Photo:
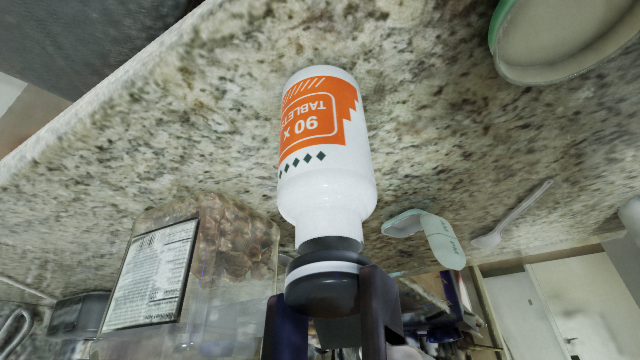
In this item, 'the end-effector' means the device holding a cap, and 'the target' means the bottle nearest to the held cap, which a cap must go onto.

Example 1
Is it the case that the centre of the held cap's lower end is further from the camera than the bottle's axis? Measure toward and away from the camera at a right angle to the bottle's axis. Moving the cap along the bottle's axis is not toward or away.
yes
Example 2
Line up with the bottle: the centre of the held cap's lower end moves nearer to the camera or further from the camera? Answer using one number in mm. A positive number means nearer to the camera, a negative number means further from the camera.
4.1
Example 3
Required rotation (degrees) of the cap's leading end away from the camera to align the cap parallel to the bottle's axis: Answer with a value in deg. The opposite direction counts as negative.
-10
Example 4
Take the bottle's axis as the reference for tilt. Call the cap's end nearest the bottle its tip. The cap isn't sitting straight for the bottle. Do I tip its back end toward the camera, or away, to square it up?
Away
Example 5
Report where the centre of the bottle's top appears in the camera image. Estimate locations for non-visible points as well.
(329, 248)
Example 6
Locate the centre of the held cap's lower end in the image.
(330, 271)
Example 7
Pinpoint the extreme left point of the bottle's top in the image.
(295, 250)
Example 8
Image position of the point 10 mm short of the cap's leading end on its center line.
(331, 293)
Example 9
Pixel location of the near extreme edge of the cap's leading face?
(329, 248)
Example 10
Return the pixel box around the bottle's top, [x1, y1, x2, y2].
[295, 234, 364, 259]
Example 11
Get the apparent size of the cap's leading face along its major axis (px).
89
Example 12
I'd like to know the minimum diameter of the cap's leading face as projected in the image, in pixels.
42
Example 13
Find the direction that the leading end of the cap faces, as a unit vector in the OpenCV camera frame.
[-0.02, -0.72, 0.69]
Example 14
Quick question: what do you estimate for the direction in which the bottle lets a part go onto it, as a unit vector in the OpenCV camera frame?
[-0.04, -0.83, 0.55]
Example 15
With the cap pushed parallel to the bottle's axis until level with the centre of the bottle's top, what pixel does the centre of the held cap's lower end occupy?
(329, 251)
